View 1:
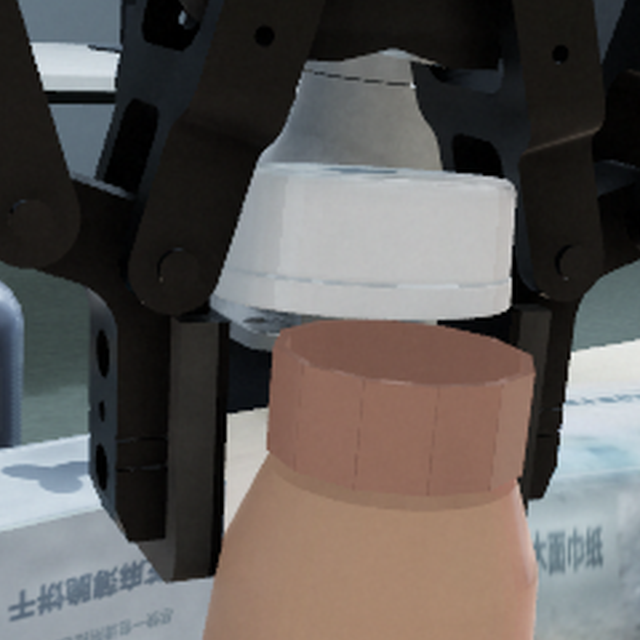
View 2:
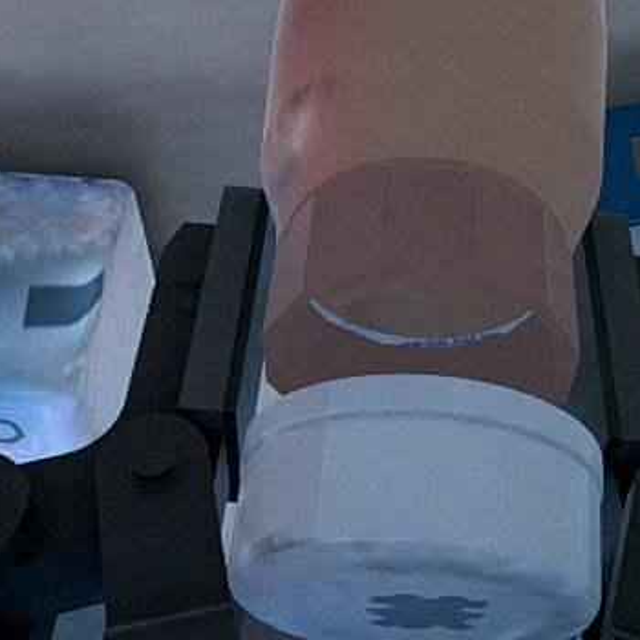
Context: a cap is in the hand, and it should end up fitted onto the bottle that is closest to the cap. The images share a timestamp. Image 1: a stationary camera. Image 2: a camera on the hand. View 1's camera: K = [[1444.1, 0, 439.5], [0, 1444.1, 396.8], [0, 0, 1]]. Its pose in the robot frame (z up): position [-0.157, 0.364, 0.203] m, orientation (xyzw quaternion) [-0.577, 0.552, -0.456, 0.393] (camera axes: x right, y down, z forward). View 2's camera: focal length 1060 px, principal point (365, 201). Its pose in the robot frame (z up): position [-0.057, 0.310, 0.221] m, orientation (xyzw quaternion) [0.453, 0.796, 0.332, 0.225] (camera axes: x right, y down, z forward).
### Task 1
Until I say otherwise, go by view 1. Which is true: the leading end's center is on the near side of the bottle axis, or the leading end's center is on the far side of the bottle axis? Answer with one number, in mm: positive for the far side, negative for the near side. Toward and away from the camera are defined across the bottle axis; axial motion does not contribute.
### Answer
+9

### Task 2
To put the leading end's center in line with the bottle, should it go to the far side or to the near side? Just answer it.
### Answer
Near side

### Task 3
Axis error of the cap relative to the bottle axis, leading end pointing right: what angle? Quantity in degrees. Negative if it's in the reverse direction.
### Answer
+2

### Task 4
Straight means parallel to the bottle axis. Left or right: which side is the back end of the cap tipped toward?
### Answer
Left

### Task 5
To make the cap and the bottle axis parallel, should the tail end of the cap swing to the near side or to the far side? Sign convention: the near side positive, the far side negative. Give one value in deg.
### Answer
+5

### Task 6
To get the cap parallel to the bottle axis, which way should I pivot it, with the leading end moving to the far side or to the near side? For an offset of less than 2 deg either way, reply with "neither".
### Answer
Far side
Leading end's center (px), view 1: (362, 298)
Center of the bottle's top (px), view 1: (405, 349)
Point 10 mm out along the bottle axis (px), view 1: (412, 275)
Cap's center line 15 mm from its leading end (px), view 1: (367, 188)
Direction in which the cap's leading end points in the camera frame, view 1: [-0.06, 0.98, 0.19]
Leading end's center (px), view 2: (421, 457)
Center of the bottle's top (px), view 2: (417, 370)
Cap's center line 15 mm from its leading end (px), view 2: (415, 589)
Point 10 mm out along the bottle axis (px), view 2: (415, 452)
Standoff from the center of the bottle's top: 4 mm
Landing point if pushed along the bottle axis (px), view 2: (421, 425)
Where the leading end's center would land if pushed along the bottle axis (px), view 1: (359, 328)

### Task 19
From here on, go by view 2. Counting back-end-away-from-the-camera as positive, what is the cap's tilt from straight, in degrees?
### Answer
5 degrees

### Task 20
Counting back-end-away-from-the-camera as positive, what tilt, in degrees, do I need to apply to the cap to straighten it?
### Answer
-5 degrees
